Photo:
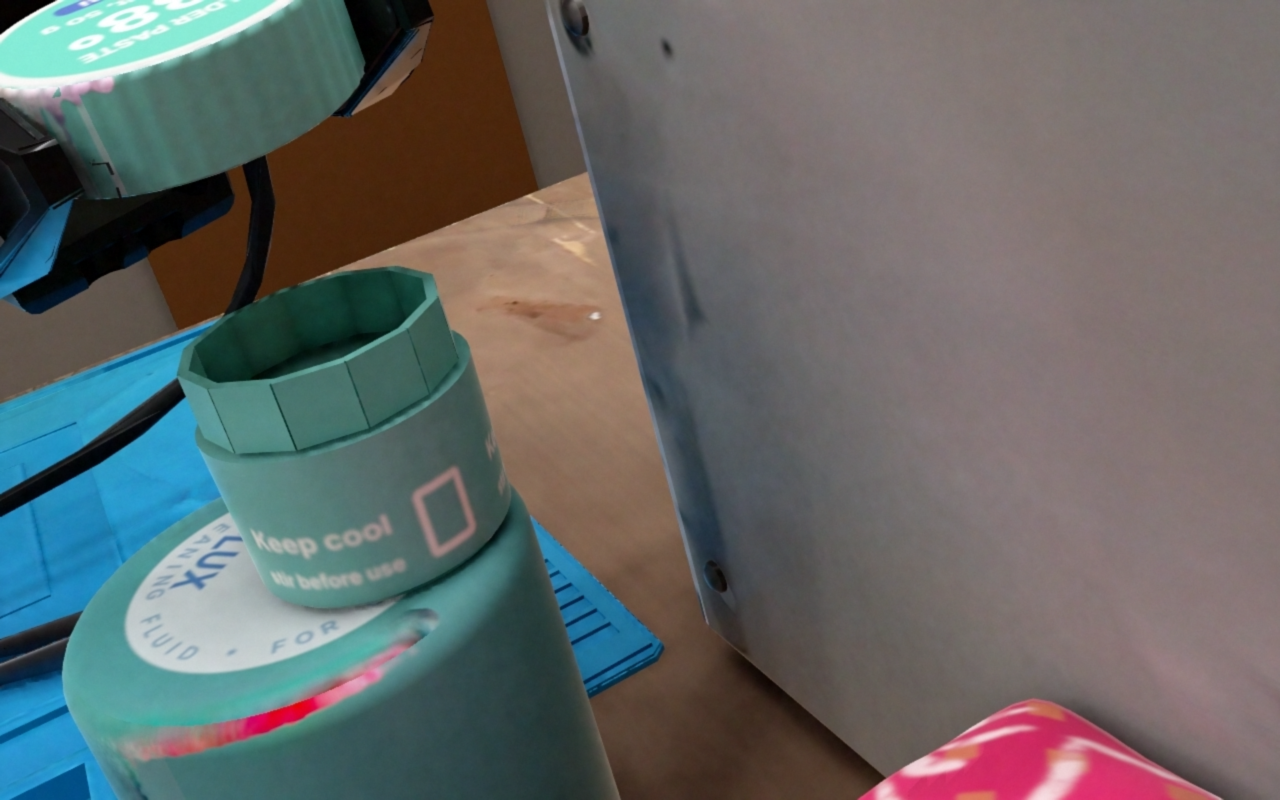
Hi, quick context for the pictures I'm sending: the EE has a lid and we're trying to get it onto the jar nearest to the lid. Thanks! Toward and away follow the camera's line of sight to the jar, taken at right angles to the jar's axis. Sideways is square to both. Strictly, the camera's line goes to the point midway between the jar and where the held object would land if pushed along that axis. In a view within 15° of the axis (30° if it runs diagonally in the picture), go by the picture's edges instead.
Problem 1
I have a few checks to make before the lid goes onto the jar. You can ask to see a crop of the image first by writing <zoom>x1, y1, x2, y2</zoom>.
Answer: <zoom>0, 0, 630, 630</zoom>
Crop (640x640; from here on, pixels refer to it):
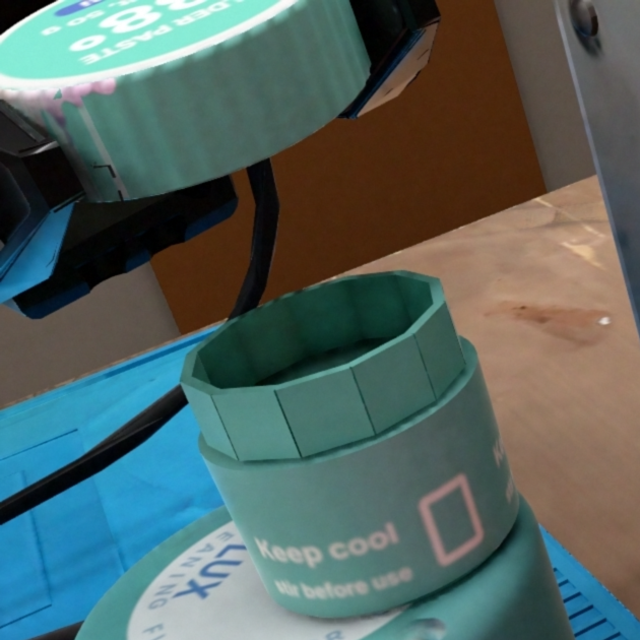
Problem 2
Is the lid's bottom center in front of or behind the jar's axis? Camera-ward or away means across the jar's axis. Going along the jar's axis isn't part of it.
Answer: In front
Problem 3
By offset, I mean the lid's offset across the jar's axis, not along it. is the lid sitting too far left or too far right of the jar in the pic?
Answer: too far left
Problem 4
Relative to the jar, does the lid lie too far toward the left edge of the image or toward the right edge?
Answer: It lies too far toward the left edge.
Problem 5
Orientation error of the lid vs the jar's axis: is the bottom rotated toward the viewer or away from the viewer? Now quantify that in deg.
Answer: Away, 9°
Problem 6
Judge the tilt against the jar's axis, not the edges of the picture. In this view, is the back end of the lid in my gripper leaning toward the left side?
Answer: Yes
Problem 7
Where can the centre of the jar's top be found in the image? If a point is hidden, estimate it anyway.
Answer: (313, 328)
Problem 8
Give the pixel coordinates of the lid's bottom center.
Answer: (202, 115)
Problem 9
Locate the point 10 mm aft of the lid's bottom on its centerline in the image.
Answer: (163, 27)
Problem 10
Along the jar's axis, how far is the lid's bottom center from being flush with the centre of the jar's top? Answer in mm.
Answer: 27.1 mm
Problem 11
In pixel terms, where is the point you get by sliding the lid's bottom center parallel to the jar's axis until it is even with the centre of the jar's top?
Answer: (289, 338)
